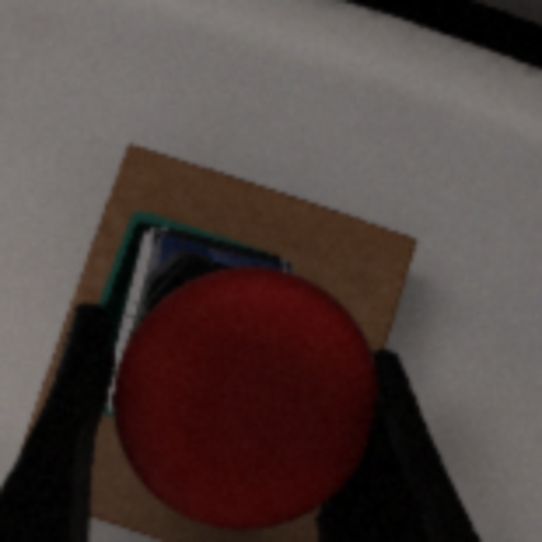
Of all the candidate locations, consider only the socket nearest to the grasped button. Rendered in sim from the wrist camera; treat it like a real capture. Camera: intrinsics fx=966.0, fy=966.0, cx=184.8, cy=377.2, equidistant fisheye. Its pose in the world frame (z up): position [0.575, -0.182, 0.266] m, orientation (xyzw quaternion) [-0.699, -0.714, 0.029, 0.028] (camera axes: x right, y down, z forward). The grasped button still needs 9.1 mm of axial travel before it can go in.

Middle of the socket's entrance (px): [173, 327]
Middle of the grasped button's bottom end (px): [190, 324]
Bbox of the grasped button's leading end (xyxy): [106, 231, 273, 413]
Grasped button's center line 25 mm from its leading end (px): [206, 345]
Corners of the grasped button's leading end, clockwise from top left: [144, 231], [273, 263], [234, 413], [106, 385]
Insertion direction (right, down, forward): [0.00, 0.08, 1.00]
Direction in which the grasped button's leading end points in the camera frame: [-0.12, -0.21, 0.97]
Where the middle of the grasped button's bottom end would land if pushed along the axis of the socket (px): [190, 330]
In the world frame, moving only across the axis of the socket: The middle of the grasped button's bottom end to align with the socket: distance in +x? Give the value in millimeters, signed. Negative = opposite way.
0
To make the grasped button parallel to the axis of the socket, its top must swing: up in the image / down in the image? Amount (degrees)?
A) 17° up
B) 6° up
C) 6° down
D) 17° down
A
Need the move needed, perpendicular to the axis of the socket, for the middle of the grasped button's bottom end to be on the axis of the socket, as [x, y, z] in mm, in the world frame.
[-0.4, -3.6, 0.0]
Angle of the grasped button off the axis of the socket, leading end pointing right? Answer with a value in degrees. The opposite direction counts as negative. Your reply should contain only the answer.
-7
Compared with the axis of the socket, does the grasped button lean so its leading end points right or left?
Left
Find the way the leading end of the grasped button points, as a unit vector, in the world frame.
[-0.29, -0.12, -0.95]
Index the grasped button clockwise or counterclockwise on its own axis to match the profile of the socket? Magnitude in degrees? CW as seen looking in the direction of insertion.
5° clockwise
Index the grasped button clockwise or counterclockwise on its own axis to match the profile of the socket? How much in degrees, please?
5° clockwise
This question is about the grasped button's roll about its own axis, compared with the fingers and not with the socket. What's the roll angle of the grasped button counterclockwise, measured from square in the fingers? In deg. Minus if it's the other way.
-3
